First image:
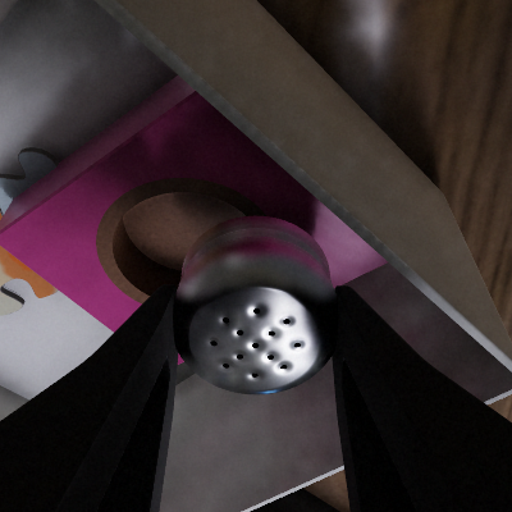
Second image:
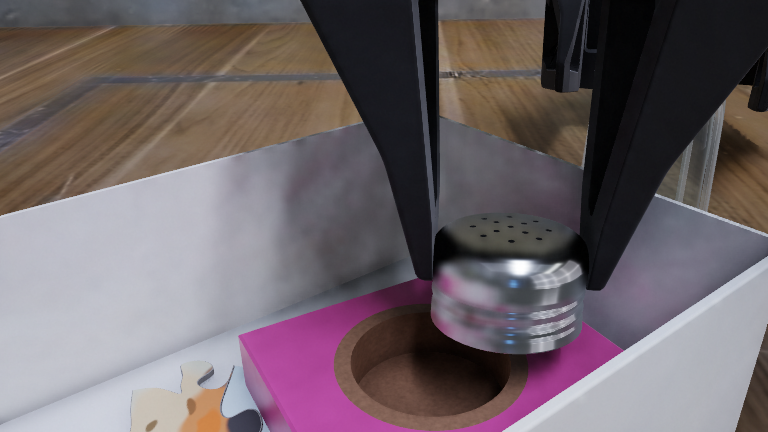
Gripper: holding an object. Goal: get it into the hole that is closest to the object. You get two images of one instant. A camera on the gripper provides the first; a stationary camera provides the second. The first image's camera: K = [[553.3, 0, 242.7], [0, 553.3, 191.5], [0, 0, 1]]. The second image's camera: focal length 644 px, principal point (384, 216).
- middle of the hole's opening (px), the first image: (188, 253)
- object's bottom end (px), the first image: (255, 280)
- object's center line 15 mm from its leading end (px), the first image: (255, 324)
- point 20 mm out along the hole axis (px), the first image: (178, 315)
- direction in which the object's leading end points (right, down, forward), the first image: [0.02, -0.45, 0.89]
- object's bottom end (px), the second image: (504, 316)
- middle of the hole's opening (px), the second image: (430, 358)
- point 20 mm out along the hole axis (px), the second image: (430, 286)
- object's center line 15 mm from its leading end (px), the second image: (509, 254)
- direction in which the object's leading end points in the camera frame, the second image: [0.00, 0.95, 0.31]
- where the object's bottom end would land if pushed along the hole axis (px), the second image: (501, 357)
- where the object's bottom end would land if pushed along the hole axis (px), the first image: (255, 246)

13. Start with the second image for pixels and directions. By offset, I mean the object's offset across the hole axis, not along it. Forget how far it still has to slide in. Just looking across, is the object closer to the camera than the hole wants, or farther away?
farther away

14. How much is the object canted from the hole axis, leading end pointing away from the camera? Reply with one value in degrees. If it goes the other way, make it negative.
-9
